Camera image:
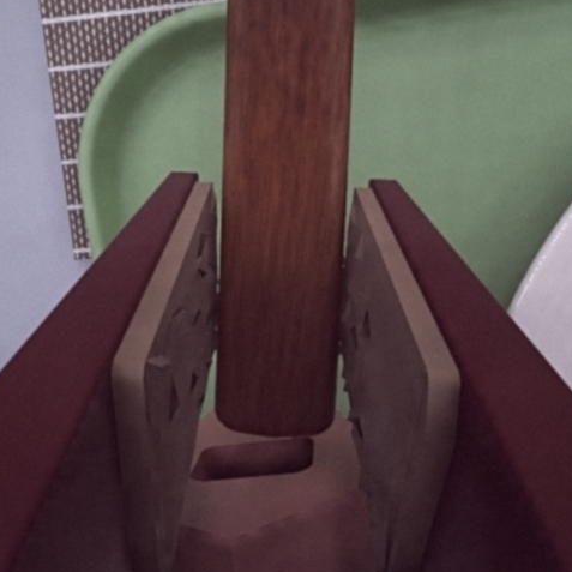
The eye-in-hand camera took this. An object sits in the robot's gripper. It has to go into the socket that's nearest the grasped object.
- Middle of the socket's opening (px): [253, 458]
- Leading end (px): [275, 426]
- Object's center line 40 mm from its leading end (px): [285, 138]
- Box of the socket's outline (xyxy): [185, 435, 314, 483]
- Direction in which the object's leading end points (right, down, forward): [-0.03, 0.97, 0.25]
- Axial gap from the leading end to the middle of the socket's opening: 6.2 mm
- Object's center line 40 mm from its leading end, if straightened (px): [232, 144]
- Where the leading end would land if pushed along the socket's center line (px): [281, 467]
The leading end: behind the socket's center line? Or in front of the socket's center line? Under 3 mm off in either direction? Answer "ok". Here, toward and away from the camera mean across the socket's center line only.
In front
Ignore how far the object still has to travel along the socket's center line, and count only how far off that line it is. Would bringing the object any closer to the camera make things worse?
Yes
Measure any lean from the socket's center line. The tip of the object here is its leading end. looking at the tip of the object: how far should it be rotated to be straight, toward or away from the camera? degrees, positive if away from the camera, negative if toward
-8°
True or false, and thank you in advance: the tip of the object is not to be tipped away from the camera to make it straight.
True
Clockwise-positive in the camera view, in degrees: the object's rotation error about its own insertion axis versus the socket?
-4°
